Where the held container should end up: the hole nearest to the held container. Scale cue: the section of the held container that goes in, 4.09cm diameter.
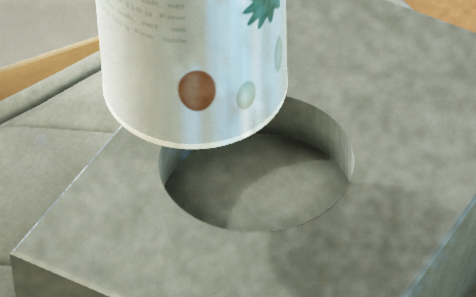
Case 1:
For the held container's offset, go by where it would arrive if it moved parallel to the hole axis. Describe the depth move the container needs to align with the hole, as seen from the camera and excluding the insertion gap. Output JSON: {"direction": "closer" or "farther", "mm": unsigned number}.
{"direction": "farther", "mm": 5.1}
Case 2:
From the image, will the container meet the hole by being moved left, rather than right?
No
